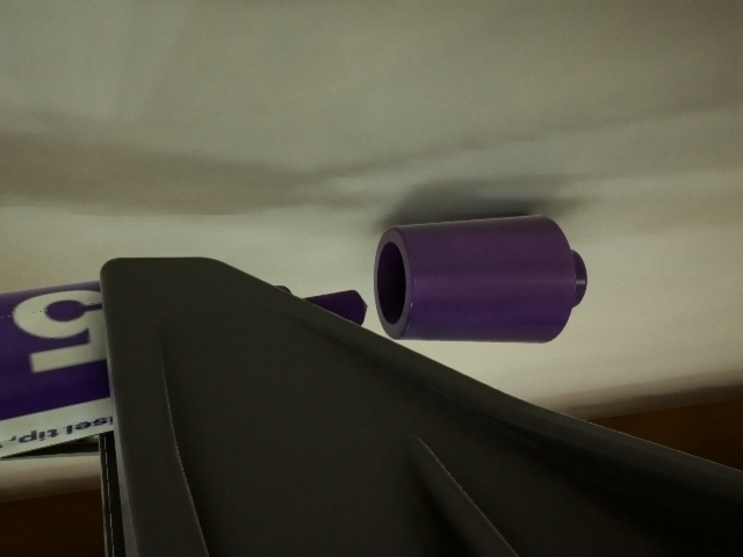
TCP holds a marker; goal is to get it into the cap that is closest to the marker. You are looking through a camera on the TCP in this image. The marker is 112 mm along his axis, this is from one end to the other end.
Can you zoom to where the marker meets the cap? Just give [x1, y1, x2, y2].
[290, 180, 490, 380]
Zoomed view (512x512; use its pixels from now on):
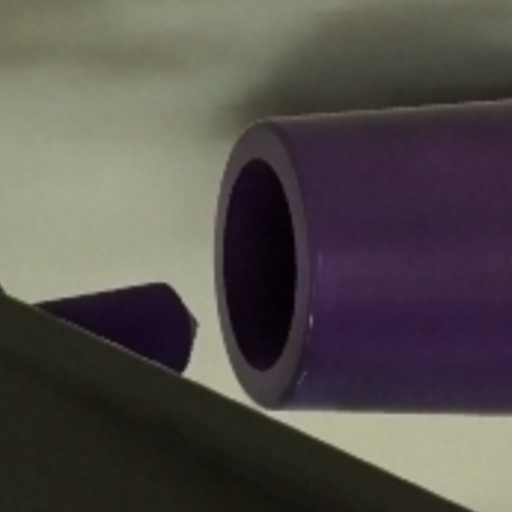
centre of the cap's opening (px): (257, 264)

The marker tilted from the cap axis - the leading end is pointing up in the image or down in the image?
up
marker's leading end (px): (199, 323)
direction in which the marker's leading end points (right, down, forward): [0.84, -0.14, 0.52]
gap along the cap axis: 3 mm

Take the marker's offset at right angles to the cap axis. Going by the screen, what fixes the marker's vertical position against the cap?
Bring it higher

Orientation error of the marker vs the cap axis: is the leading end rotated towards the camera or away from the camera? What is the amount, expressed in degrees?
12.7° away

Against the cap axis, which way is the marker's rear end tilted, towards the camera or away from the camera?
towards
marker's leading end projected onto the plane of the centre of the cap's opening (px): (260, 321)
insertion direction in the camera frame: [0.95, -0.02, 0.32]
